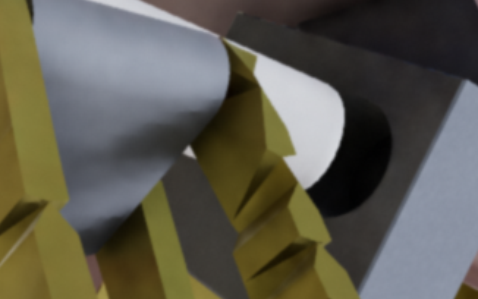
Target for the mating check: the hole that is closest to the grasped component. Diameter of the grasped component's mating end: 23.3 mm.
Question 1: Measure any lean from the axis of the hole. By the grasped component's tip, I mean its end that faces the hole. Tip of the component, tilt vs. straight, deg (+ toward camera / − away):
11°
